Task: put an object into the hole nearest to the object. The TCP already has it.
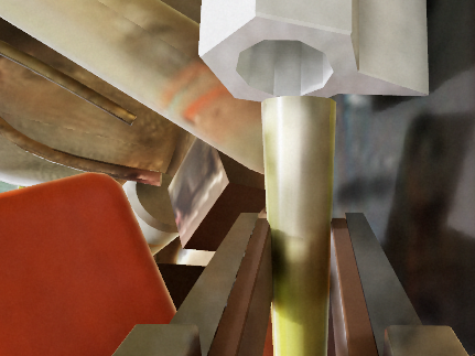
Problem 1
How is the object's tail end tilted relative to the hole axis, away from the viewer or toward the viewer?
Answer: Away
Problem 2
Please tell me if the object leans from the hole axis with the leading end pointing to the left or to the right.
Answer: Left
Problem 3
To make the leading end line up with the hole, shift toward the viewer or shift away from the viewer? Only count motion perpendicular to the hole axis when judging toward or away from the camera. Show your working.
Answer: Leading end at (298, 102), hole at (284, 71)
Gap along the axis ≈ 7.8 mm
Pushed straight in, it lands at (299, 64)
Its miss has a component of 6.7 px toward the viewer
Scale that way ≈ 2.83 px/mm
Offset = 6.7 / 2.83 = 2.4 mm
=> Away
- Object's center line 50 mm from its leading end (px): (300, 347)
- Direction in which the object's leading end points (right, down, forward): [-0.01, -0.99, -0.17]
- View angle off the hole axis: 59°
